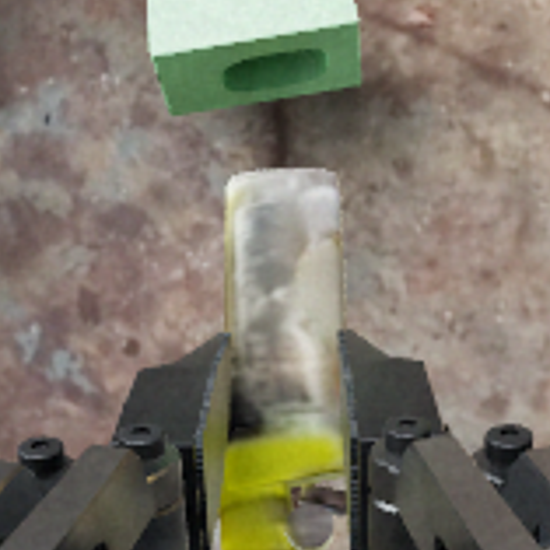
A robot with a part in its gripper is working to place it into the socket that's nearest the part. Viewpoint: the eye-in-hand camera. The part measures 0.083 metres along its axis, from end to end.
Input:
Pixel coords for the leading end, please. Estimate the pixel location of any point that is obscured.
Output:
[282, 182]

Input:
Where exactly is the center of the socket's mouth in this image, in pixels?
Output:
[275, 71]

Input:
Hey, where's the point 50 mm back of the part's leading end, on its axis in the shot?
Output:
[287, 393]

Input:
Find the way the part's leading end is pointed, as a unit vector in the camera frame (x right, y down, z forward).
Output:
[0.02, -0.71, 0.70]

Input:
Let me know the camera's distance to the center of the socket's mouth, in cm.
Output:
22.5 cm

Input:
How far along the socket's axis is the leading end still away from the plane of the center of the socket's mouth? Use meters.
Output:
0.030 m

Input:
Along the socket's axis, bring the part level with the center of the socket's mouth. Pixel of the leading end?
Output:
[265, 73]

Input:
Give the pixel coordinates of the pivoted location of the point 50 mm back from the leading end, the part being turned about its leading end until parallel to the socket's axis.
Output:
[314, 398]

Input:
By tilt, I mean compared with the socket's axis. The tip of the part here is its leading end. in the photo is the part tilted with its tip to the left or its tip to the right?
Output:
right

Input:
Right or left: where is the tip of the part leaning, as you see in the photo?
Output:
right

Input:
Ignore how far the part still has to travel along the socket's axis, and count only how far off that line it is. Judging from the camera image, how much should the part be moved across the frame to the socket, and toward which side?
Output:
3 mm toward the right

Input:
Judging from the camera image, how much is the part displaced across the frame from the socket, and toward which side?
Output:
3 mm toward the left

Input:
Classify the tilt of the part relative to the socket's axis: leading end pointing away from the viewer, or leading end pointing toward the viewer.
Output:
Away

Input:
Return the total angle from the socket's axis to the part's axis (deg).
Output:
7°
